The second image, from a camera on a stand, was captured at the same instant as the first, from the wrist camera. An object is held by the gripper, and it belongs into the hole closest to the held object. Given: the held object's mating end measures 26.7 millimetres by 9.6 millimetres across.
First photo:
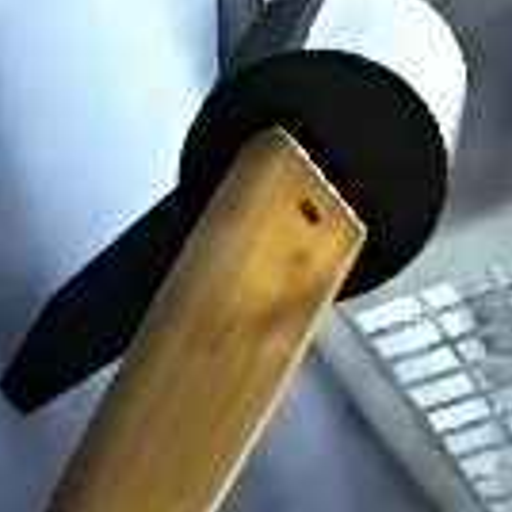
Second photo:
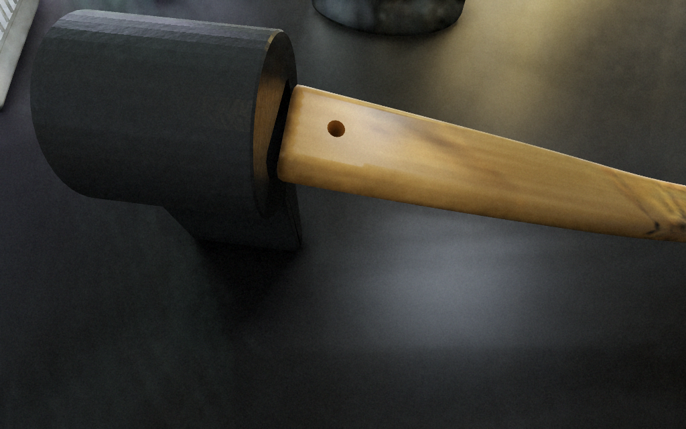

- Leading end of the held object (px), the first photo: (307, 186)
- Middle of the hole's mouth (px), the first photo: (308, 183)
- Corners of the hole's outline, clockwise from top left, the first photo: (234, 141), (284, 102), (383, 225), (331, 261)
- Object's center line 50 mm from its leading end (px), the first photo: (226, 343)
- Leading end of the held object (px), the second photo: (284, 130)
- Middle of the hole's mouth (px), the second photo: (279, 129)
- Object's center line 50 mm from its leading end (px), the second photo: (466, 165)
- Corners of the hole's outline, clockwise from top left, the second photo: (288, 73), (292, 103), (271, 187), (264, 162)
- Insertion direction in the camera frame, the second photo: [-0.99, -0.12, 0.04]
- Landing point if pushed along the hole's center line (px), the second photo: (279, 129)
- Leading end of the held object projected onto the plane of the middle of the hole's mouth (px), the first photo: (308, 184)
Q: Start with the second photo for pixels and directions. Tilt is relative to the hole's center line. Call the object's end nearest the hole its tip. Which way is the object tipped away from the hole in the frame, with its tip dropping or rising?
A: rising
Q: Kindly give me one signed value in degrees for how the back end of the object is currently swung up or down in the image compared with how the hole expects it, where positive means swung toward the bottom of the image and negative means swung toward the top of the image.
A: +4.4°
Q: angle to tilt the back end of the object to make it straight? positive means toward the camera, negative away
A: +9.4°
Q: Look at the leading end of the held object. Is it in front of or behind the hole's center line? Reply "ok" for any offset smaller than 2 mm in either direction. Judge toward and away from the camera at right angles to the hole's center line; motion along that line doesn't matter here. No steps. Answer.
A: ok
